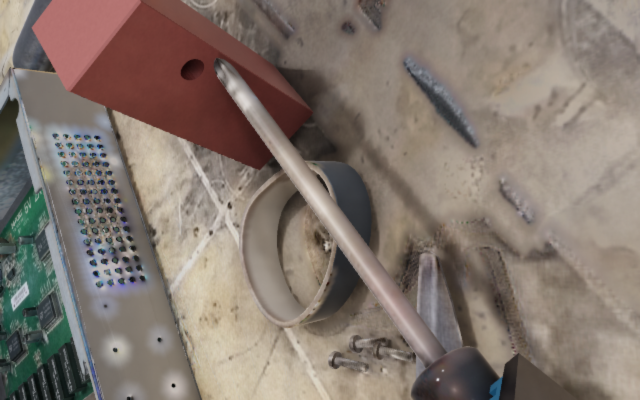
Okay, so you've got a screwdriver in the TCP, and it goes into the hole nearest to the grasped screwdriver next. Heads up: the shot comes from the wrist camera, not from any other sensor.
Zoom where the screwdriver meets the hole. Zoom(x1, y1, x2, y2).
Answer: zoom(140, 0, 280, 140)
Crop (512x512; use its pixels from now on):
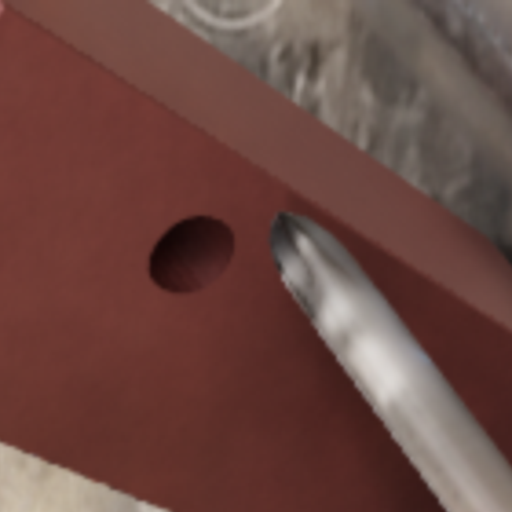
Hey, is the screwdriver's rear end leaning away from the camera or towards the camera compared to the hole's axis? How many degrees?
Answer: Away, 0.6 degrees
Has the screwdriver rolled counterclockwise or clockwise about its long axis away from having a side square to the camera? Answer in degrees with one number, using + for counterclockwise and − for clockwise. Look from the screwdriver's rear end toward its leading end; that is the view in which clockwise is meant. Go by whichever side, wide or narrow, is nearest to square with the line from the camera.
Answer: 33.4
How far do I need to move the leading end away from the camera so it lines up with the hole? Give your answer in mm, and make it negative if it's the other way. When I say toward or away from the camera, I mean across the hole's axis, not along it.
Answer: 2.0
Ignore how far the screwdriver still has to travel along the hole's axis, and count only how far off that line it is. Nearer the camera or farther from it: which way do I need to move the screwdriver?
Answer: Farther from it.
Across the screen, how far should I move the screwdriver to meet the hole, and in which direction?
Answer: 7.0 mm to the left
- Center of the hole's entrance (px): (192, 255)
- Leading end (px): (279, 216)
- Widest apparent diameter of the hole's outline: 93 px
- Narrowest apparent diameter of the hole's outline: 69 px
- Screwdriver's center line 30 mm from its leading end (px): (473, 484)
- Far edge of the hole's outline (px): (213, 282)
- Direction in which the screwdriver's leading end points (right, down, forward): [-0.52, -0.72, 0.47]
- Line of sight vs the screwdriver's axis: 45.9 degrees
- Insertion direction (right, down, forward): [-0.54, -0.69, 0.48]
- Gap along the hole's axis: 4.2 mm
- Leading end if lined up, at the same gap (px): (216, 288)
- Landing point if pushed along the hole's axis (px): (253, 183)
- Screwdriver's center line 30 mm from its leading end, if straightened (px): (482, 474)
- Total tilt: 1.8 degrees
